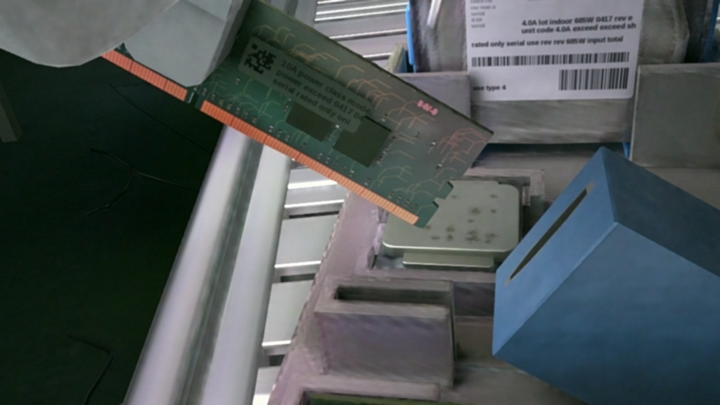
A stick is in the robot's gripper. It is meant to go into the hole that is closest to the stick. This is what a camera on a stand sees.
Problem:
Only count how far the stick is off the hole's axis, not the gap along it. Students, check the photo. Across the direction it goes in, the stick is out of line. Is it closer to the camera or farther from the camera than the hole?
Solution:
Closer
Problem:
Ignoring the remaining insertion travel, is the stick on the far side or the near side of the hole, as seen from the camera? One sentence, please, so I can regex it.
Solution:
It is on the near side.
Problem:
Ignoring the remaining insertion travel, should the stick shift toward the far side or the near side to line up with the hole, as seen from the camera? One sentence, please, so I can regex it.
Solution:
It should shift toward the far side.
